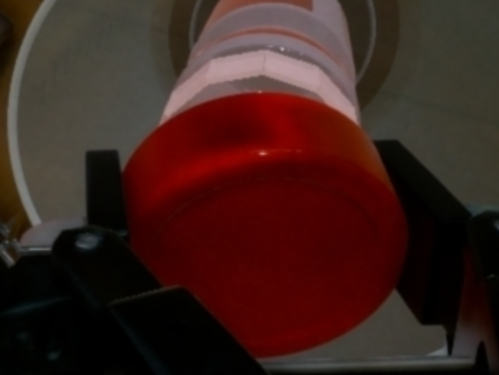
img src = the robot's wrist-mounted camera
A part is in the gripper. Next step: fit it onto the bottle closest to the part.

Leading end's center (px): x=246, y=202
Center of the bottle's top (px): x=253, y=172
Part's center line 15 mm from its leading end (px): x=259, y=252
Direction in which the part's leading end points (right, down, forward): [0.03, -0.58, 0.81]
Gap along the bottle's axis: 15.8 mm
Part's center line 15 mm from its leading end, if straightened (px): x=242, y=236
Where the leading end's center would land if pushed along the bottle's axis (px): x=251, y=171
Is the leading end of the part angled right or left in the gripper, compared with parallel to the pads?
Right
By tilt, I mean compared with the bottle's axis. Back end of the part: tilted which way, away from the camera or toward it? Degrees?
Away from the camera, 13°
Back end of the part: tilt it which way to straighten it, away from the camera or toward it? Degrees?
Toward the camera, 13°
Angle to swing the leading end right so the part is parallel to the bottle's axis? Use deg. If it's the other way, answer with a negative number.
+13
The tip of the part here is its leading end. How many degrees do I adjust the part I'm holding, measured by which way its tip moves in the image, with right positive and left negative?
13°
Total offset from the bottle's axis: 0.5 mm
